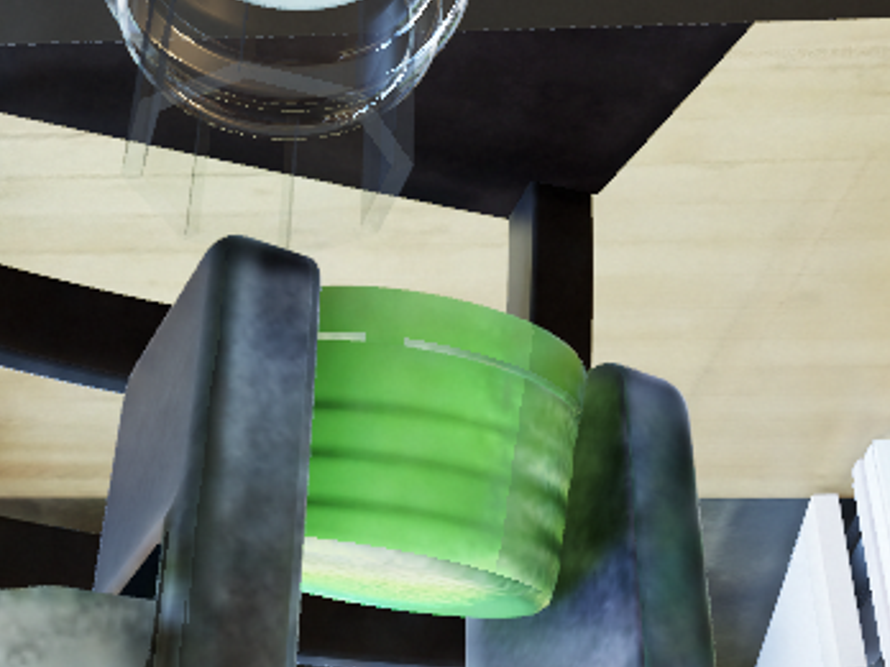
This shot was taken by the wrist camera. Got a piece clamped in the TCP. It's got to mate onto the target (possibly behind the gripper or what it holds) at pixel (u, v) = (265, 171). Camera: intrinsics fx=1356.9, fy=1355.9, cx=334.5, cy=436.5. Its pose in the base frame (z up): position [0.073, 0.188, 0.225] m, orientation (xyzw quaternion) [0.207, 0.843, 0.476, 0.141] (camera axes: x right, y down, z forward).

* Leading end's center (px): [410, 350]
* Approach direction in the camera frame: [0.04, -0.86, 0.51]
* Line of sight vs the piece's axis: 72°
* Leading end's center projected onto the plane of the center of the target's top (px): [411, 265]
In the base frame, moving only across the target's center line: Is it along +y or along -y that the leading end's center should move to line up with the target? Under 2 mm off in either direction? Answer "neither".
-y
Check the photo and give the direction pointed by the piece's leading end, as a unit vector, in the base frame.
[-0.25, -0.18, -0.95]
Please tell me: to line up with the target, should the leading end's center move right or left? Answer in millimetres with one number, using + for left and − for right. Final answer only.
11.0
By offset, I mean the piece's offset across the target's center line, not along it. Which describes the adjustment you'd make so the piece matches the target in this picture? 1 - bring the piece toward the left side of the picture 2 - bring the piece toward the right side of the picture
1
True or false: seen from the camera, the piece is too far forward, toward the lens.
False
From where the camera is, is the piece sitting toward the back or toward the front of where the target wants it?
back
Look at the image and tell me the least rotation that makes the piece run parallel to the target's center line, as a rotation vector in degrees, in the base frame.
[11, -15, 0]
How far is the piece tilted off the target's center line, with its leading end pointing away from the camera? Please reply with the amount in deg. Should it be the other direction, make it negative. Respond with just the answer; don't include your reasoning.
-17
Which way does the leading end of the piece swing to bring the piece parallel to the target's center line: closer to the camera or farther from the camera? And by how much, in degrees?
17° farther
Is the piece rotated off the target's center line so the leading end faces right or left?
Right
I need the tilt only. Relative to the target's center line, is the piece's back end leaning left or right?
Left
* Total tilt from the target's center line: 18°
